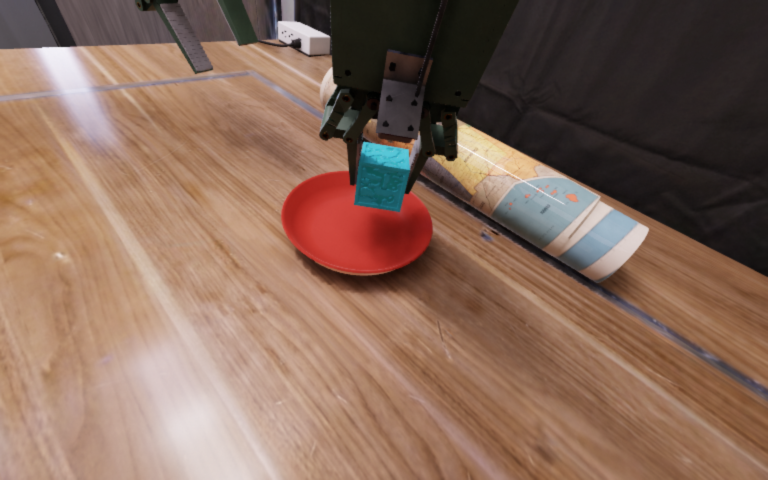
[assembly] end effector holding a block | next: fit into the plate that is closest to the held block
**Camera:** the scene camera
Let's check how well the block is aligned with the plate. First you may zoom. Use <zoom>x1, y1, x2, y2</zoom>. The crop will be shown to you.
<zoom>230, 70, 500, 340</zoom>
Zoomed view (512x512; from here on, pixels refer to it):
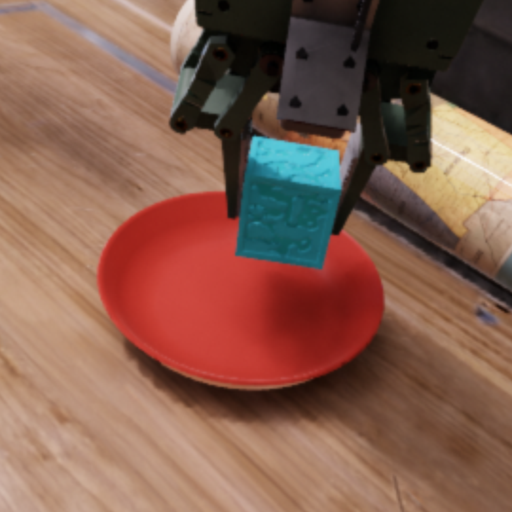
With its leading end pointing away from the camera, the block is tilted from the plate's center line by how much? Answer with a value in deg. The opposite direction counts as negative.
-5
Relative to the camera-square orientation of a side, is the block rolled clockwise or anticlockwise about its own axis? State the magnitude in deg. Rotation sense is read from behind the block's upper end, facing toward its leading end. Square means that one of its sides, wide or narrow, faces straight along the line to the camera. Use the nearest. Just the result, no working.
anticlockwise, 3 deg
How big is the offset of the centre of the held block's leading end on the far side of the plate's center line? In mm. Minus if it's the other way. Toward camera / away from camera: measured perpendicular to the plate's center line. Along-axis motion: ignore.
12.5
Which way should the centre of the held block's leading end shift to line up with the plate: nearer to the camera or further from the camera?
nearer
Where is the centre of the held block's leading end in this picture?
[281, 239]
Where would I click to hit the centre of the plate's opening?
[246, 271]
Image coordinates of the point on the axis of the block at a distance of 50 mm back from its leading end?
[294, 161]
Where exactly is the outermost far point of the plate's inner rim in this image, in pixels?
[261, 196]
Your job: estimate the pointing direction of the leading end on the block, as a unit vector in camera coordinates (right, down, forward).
[-0.16, 0.76, 0.63]
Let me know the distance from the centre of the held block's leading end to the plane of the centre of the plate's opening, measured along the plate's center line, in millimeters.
18.5 mm
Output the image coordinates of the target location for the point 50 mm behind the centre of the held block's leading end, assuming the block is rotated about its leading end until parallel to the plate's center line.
[295, 165]
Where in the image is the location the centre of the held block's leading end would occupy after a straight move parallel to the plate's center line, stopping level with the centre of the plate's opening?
[276, 263]
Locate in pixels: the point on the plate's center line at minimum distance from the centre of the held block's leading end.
[250, 247]
